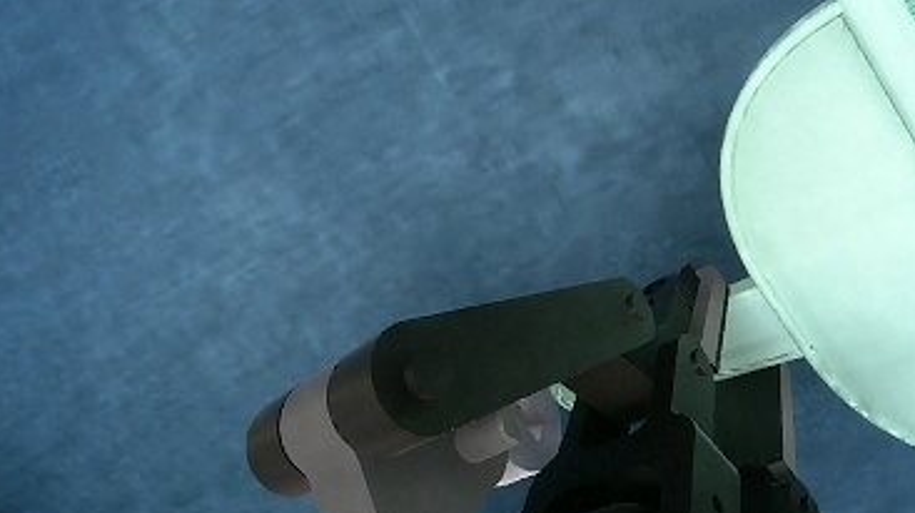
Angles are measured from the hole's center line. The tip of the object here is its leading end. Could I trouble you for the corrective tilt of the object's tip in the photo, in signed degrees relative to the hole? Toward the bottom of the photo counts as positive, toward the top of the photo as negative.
+2.4°
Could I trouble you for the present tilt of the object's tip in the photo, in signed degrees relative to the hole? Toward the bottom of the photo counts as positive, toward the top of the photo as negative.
-2.4°
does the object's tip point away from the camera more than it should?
yes
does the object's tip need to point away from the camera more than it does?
no
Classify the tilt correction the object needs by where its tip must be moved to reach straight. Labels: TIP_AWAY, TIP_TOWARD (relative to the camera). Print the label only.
TIP_TOWARD
